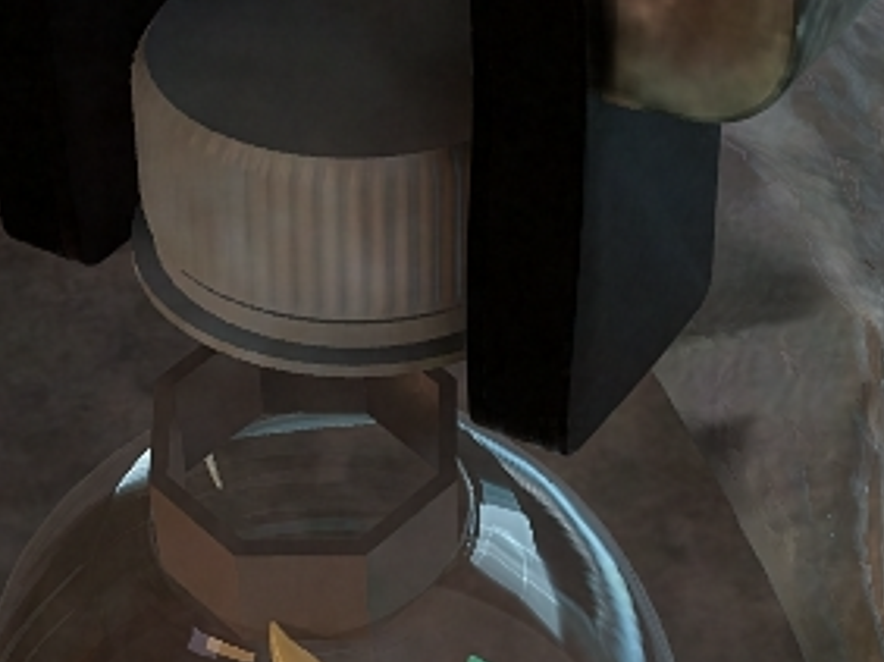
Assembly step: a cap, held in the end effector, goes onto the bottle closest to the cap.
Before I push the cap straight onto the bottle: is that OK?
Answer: No. Swing the cap's top 15° toward the viewer, pivoting on its bottom. Move the cap 4.7 mm to the left and 2.0 mm away from the viewer. Then guide it straight on.
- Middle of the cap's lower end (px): [362, 239]
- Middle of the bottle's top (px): [305, 429]
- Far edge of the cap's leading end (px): [352, 116]
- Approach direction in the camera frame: [-0.08, 0.59, 0.80]
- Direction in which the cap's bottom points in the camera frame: [-0.06, 0.78, 0.63]
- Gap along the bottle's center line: 24.5 mm
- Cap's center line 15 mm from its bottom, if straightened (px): [356, 88]
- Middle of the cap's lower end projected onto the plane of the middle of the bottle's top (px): [369, 447]
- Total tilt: 15°
